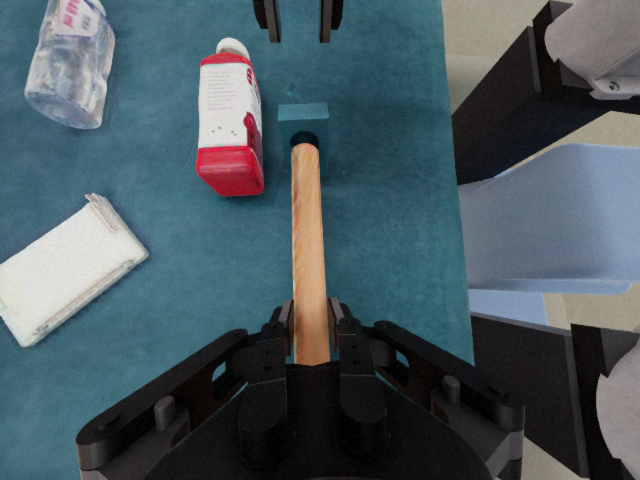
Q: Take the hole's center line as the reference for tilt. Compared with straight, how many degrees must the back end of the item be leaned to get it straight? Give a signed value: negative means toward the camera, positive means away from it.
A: -12°
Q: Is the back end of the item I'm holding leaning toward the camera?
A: No.
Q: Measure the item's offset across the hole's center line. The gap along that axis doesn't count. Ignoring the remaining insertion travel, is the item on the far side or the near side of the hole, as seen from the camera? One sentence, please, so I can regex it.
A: It is on the near side.
